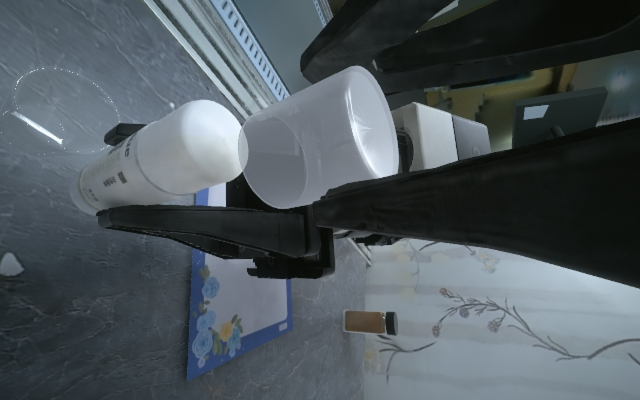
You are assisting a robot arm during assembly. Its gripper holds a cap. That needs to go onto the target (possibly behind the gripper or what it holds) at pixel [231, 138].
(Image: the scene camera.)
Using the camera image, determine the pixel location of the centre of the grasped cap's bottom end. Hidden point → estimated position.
x=278, y=160

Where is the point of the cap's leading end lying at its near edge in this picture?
x=242, y=173

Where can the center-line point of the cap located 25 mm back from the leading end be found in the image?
x=365, y=132

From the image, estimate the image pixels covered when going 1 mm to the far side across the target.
2.3

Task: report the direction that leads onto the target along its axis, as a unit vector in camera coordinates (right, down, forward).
[-0.91, 0.13, 0.41]

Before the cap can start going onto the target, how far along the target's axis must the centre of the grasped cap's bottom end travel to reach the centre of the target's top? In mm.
13.8 mm

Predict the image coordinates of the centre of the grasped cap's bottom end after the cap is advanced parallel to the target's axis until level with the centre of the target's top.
x=236, y=169

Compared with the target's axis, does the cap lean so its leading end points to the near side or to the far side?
far side

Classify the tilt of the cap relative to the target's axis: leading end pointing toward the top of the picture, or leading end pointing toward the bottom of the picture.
down

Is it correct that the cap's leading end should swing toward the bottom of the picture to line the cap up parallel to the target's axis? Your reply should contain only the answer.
no
